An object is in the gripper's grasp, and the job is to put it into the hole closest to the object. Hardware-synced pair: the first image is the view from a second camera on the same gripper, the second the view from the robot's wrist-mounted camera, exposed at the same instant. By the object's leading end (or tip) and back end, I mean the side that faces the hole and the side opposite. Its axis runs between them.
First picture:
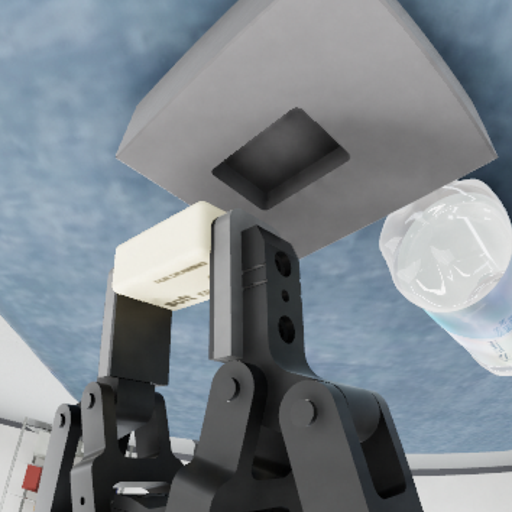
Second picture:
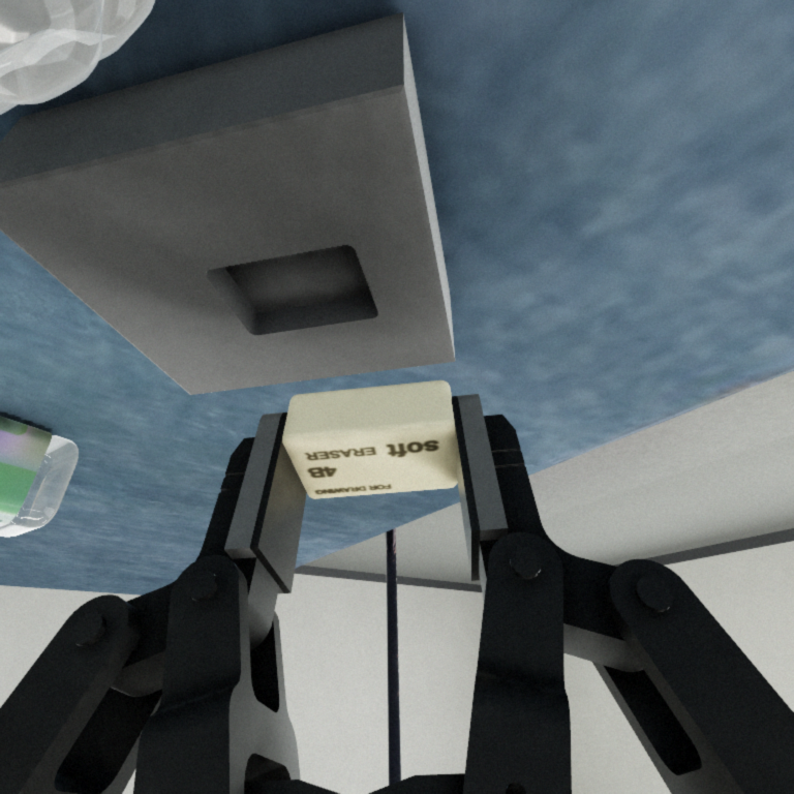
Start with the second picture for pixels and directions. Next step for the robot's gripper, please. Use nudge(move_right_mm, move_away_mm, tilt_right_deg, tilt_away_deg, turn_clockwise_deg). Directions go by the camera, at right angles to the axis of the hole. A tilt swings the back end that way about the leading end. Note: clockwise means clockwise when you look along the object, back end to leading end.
nudge(-24.6, -8.7, 1, 13, -5)

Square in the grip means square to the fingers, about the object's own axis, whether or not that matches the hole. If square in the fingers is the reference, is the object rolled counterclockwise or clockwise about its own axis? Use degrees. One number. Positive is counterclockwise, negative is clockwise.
0

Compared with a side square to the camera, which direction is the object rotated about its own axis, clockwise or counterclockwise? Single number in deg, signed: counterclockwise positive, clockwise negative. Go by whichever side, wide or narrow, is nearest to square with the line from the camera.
+10
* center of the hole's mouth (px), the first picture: (279, 164)
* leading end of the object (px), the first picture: (187, 238)
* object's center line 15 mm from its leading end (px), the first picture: (185, 284)
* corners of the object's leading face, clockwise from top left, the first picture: (114, 245), (202, 196), (266, 230), (176, 268)
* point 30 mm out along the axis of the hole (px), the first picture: (275, 233)
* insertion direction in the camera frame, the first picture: [0.17, -0.81, 0.55]
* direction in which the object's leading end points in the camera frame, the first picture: [0.04, -0.91, 0.40]
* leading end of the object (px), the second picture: (376, 418)
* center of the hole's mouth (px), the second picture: (296, 295)
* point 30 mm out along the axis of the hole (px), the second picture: (281, 384)
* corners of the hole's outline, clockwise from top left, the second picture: (201, 271), (352, 243), (380, 317), (252, 336)
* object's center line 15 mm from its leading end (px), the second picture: (375, 464)
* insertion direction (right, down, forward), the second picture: [0.00, -0.85, 0.52]
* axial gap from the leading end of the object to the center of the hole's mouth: 0.0324 m
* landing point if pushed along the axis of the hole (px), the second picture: (378, 325)
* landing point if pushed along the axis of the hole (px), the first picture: (203, 164)
